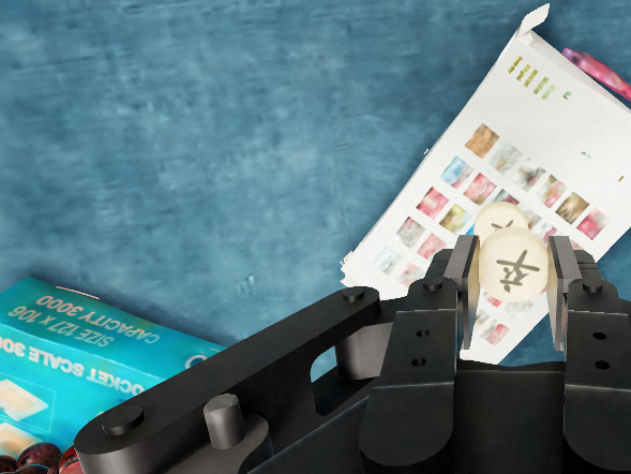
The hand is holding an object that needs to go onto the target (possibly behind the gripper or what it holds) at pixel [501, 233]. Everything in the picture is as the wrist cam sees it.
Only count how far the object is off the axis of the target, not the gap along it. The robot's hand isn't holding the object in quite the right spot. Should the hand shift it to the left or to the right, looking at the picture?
It should shift it to the left.
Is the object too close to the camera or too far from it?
Too close
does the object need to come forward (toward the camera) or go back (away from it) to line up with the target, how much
back, 8.3 mm
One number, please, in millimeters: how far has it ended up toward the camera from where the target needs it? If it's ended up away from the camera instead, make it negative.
+8.3 mm
